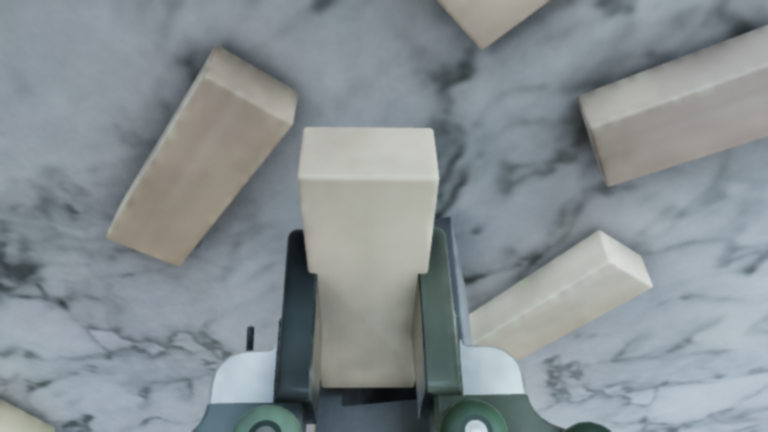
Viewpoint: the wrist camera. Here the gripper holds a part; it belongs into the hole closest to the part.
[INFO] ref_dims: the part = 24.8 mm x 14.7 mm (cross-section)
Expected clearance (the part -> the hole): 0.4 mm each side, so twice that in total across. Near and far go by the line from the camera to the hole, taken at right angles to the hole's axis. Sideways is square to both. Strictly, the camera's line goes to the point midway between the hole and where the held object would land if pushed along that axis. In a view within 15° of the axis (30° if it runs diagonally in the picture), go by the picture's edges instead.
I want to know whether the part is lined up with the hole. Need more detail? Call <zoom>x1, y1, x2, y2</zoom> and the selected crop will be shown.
<zoom>120, 32, 520, 432</zoom>
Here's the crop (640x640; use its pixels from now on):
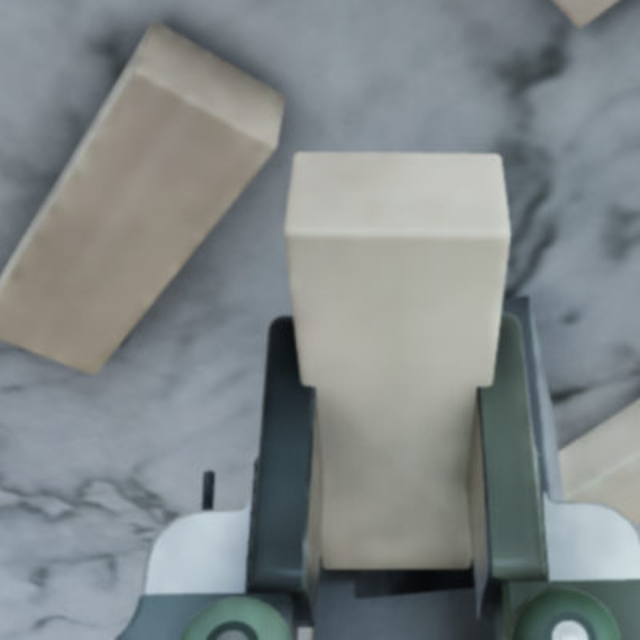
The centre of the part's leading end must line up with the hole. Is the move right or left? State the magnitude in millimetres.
3.2 mm right
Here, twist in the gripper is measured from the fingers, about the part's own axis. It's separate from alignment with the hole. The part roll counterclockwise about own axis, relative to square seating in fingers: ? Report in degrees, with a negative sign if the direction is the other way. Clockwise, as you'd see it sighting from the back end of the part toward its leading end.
-1.1
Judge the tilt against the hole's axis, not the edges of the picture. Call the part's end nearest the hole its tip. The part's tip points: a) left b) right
a
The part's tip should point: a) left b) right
b
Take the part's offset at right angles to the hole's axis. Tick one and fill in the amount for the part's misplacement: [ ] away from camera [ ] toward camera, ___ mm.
Away from camera, 1.8 mm
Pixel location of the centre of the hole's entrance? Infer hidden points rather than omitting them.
[426, 550]
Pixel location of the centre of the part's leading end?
[396, 531]
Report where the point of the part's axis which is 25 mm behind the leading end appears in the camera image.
[396, 447]
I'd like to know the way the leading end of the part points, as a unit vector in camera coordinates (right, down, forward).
[-0.02, 0.70, 0.72]
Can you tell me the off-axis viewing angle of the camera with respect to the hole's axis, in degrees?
29.8
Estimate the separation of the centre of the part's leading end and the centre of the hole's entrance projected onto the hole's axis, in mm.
6.9
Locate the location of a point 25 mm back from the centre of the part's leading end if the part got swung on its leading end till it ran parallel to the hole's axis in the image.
[357, 453]
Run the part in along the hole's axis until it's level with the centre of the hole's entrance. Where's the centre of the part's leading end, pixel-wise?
[405, 550]
